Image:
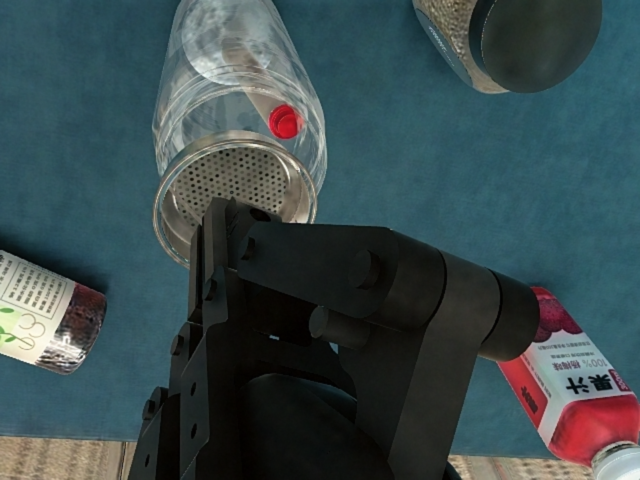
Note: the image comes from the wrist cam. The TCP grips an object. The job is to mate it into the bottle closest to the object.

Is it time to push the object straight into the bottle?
No. Swing the object's rear end 6° left and 4° toward the camera, pivoting on its leading end. Move the object 5.2 mm right. Then guide it straight in.
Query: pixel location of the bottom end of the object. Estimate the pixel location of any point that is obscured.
(231, 191)
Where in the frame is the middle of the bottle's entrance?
(244, 166)
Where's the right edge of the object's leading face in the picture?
(296, 182)
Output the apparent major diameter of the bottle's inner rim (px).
154
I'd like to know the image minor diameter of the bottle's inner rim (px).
138
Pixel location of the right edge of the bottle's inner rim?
(320, 161)
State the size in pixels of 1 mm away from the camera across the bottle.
2.6
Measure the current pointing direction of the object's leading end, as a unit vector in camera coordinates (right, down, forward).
[-0.27, -0.59, 0.76]
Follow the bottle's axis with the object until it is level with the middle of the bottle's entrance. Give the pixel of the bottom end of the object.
(230, 170)
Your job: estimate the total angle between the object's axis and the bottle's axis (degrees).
7
